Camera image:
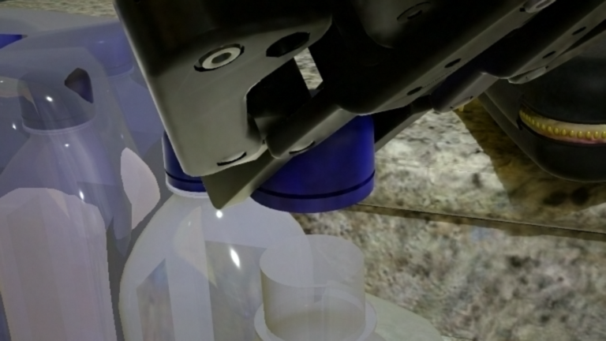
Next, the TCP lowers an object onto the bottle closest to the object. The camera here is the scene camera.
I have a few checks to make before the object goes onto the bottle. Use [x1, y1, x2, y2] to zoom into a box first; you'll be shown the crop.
[200, 100, 420, 320]
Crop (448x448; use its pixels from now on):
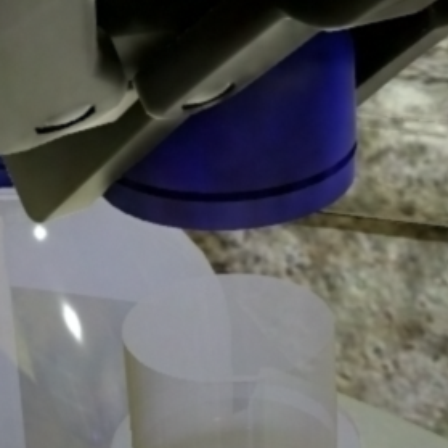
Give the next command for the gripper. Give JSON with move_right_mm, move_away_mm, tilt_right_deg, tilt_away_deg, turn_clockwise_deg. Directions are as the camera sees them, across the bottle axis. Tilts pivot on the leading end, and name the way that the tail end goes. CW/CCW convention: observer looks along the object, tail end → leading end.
{"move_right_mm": -0.4, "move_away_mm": 0.0, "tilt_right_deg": 0, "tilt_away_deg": 1, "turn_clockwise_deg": 0}
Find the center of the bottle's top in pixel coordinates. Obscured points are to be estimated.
x=227, y=324
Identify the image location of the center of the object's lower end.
x=225, y=170
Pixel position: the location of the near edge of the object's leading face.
x=227, y=232
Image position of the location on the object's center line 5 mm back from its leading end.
x=224, y=131
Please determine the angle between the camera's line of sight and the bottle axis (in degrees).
60°
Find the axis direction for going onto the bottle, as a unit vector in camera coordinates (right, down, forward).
[0.04, 0.91, 0.41]
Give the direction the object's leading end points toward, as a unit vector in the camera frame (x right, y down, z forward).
[0.03, 0.91, 0.42]
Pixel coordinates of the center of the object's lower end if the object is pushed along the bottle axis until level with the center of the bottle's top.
x=231, y=324
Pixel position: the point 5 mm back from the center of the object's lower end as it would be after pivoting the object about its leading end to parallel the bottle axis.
x=223, y=131
